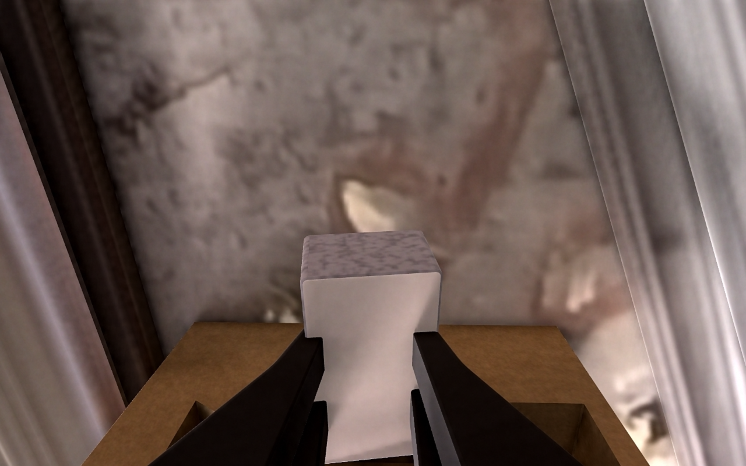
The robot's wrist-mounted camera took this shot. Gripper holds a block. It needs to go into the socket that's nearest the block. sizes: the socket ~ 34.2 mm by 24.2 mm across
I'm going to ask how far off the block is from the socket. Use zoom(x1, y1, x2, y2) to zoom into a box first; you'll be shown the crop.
zoom(200, 106, 560, 466)
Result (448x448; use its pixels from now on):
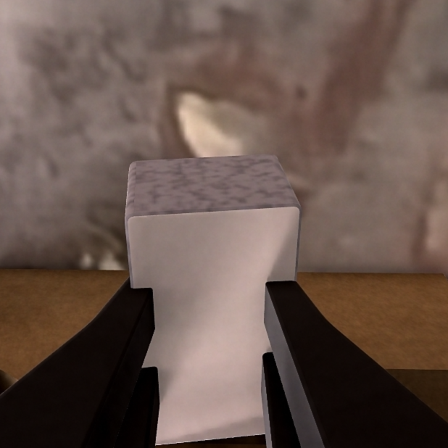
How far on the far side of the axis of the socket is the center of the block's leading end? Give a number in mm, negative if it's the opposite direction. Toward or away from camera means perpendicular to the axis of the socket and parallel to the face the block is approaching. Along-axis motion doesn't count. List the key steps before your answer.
Leading end at [211, 400], socket at [210, 401]
Gap along the axis ≈ 5.5 mm
Pushed straight in, it lands at [211, 418]
Its miss has a component of 17.8 px towards the camera
Scale that way ≈ 3.31 px/mm
Offset = 17.8 / 3.31 = 5.4 mm
=> -5.4
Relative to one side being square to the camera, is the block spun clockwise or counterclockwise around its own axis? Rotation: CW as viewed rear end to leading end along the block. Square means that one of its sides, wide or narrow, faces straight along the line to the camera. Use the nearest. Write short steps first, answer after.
Across its leading end, its midline runs from [146, 407] to [275, 394]
Square to the camera, that would run from [146, 401] to [276, 399]
So it's rolled about 5° counterclockwise
=> counterclockwise
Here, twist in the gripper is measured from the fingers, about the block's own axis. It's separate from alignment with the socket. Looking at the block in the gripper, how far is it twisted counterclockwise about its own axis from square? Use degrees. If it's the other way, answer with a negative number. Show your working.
Across its leading end, its midline runs from [146, 407] to [275, 394]
Square in the fingers, that would run from [146, 400] to [276, 400]
So it's rolled about 6° counterclockwise
=> +6
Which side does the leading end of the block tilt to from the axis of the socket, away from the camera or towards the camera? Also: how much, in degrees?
away, 6 degrees
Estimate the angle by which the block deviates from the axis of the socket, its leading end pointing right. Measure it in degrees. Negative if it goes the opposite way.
0
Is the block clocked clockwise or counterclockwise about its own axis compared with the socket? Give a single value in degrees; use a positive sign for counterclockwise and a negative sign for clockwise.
+8
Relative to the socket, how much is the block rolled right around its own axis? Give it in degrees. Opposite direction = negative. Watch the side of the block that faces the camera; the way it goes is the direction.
+8
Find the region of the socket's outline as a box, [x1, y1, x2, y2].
[132, 364, 285, 445]
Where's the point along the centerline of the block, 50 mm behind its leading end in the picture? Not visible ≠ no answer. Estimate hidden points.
[209, 217]
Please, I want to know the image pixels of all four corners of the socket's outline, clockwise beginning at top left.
[148, 364], [277, 366], [285, 445], [132, 441]
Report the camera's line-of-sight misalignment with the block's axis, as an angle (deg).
39 degrees
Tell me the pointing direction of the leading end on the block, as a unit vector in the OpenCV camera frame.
[0.00, 0.90, 0.44]
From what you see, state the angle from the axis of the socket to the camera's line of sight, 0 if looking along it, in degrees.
45 degrees
